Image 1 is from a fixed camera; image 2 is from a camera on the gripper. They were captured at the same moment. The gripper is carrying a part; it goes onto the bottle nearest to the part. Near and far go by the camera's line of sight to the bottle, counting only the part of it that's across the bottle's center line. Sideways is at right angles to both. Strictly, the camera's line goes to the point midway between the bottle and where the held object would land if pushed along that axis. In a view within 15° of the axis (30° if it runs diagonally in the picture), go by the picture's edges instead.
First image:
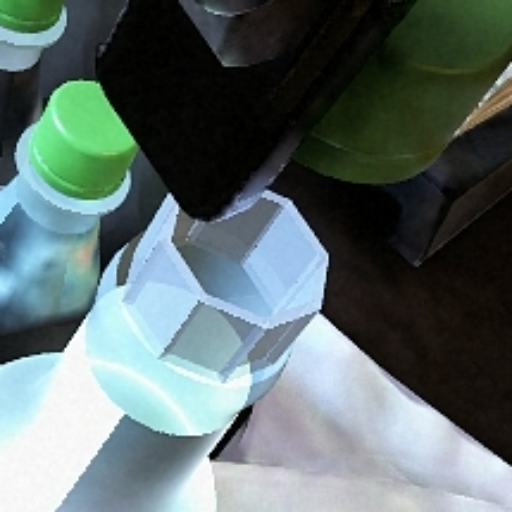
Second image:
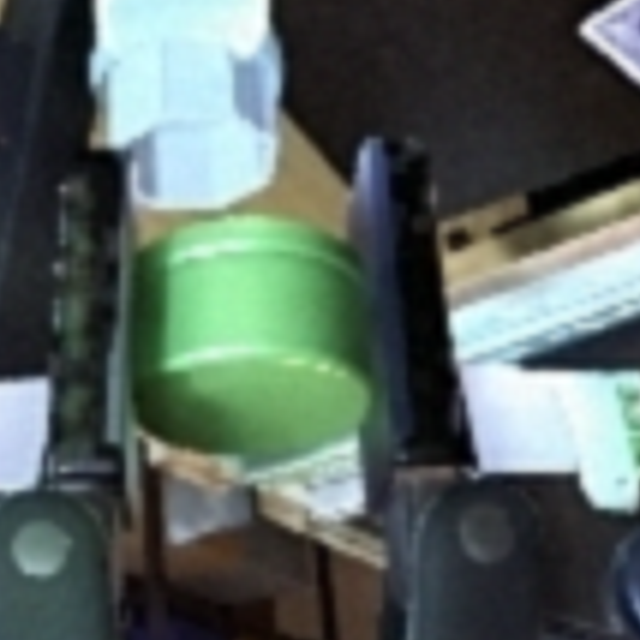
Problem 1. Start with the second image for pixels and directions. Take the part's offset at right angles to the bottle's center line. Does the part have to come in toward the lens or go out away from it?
out
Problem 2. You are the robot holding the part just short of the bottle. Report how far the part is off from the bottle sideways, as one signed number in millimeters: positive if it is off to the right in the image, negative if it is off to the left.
+5 mm
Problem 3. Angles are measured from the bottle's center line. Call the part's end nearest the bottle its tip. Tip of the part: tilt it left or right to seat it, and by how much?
Left by 3.3°
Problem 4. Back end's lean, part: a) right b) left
b
